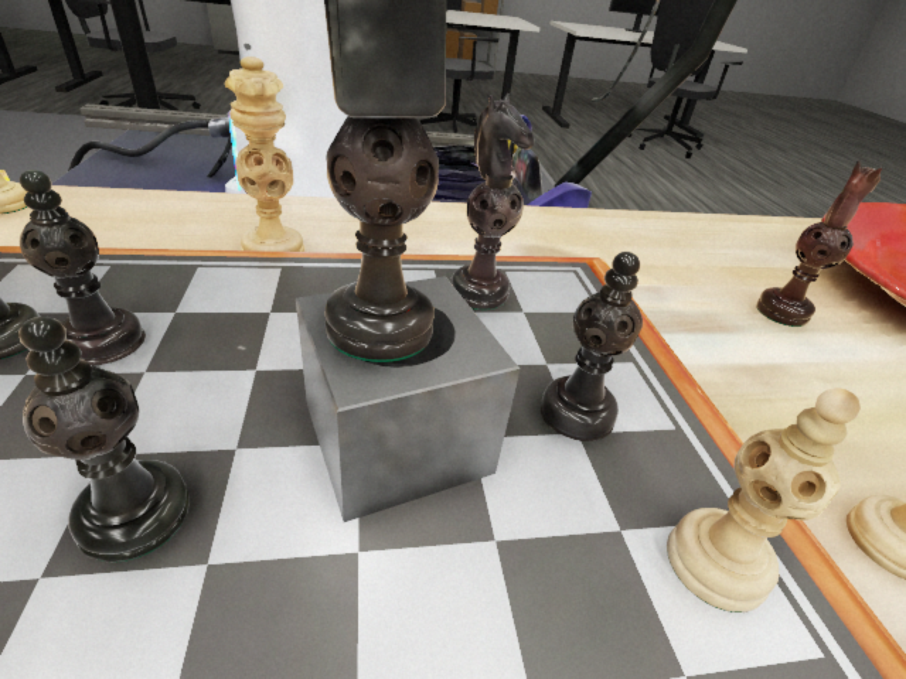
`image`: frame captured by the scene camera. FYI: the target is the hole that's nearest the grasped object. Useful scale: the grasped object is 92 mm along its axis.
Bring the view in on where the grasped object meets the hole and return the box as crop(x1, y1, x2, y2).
crop(100, 120, 530, 550)
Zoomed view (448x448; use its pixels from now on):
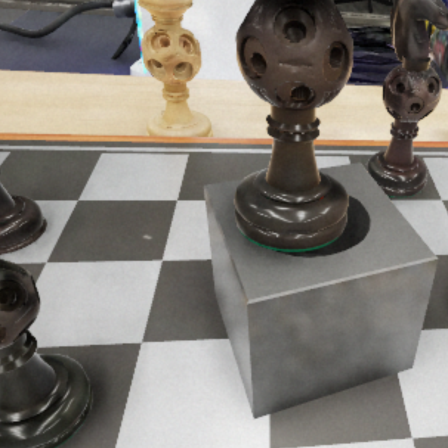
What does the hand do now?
Swing the grasped object's back end 5.6° toward the camera, pivoting on its leading end. Shift the grasped object 5.0 mm right and 4.1 mm away from the camera. Then guide it straight in.
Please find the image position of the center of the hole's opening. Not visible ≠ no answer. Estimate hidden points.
(309, 217)
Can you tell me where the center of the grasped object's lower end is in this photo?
(291, 223)
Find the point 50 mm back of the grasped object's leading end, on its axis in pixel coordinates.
(298, 31)
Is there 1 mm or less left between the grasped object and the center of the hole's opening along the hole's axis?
yes
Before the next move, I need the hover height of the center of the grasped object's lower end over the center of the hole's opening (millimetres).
0.9 mm
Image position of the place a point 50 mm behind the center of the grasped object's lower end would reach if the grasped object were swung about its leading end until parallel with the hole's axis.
(293, 37)
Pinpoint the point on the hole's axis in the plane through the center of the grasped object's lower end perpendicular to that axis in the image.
(309, 215)
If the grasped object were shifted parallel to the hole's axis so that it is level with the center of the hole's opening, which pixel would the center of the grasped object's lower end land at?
(291, 226)
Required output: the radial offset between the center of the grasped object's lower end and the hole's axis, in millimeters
6.5 mm
